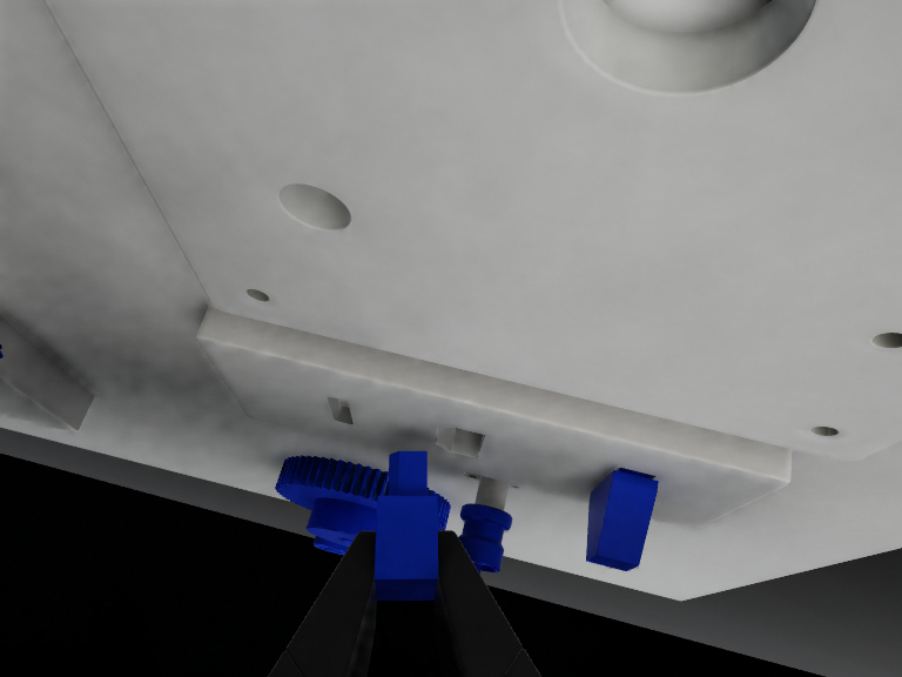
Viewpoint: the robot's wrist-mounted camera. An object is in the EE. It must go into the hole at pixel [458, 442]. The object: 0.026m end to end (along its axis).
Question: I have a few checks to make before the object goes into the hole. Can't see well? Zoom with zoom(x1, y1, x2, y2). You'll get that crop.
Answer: zoom(270, 340, 540, 610)
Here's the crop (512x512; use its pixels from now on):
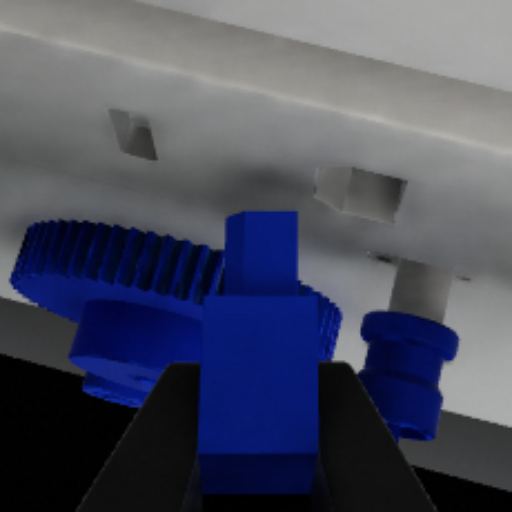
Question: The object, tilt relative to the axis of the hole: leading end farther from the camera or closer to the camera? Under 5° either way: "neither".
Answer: Farther
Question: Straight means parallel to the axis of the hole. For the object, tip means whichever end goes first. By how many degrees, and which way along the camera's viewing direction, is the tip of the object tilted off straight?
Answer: 7° away from the camera
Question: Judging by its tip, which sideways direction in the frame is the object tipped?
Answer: Left
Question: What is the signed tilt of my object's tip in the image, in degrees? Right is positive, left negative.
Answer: -14°
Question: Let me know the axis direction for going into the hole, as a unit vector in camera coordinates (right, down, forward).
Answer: [0.23, -0.88, 0.41]
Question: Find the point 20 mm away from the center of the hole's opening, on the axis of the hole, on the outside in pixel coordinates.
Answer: [315, 363]
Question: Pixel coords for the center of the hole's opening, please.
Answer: [357, 194]
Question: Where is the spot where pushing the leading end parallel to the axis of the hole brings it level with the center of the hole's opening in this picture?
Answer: [277, 175]
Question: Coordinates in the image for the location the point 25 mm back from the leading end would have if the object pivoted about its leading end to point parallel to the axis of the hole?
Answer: [200, 459]
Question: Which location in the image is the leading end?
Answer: [260, 237]
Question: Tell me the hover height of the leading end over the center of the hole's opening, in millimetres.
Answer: 7.7 mm
